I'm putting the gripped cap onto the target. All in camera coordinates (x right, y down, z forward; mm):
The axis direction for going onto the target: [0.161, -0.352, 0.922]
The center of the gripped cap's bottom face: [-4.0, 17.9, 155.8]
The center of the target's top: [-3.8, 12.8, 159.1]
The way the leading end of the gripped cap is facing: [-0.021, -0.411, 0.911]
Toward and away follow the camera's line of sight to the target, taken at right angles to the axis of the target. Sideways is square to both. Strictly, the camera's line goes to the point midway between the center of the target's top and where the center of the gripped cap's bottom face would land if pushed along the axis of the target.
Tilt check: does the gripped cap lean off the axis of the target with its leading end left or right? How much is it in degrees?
left, 11°

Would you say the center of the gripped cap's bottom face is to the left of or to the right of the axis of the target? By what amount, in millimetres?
right, 2 mm

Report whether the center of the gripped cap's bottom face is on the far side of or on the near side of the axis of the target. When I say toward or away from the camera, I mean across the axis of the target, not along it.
far side
